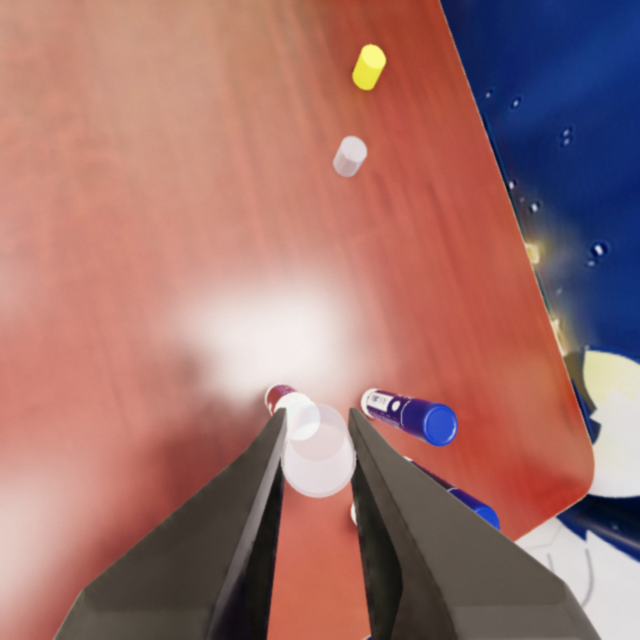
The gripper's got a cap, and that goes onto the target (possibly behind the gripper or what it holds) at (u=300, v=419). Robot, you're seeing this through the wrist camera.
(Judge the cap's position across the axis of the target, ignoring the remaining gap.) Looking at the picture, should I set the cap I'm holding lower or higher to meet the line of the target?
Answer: lower

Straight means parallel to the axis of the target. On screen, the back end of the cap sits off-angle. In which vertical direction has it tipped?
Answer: Down

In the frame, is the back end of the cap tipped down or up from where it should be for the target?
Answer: down

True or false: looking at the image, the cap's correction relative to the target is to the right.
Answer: True

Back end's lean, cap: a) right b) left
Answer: b
